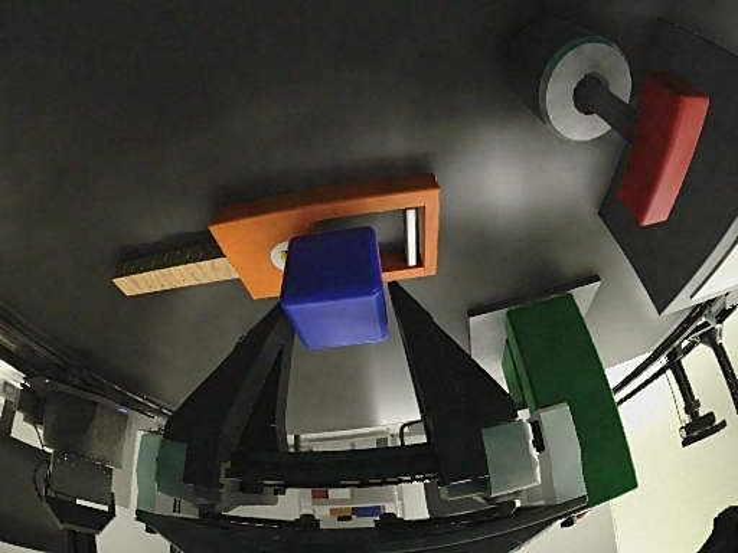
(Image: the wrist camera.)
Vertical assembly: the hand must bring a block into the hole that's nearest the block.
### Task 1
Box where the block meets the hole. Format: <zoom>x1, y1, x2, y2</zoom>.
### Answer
<zoom>210, 90, 510, 390</zoom>
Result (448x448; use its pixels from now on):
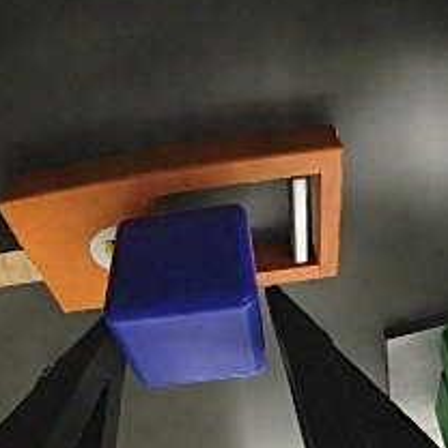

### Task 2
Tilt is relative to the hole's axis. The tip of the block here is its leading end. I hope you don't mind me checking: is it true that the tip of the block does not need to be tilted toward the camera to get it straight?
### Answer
No

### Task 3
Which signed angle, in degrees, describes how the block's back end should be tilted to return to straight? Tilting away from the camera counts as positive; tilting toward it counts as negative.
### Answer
+4.4°

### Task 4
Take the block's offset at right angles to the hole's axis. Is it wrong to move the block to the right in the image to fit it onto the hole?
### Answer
No

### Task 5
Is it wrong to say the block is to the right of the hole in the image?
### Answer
Yes

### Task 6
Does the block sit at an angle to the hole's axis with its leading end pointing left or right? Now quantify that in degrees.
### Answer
right, 1.0°

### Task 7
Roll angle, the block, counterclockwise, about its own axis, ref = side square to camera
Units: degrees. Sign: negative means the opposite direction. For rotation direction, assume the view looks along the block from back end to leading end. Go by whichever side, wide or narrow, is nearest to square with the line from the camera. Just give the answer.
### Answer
11.0
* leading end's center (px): [190, 250]
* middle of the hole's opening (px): [239, 234]
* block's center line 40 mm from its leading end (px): [190, 349]
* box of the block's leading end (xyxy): [118, 198, 254, 294]
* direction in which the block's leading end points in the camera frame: [-0.06, -0.73, 0.68]
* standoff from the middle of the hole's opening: 0.5 cm
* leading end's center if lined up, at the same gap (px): [241, 245]
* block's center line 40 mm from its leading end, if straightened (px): [194, 354]
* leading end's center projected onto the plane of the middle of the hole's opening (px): [190, 239]
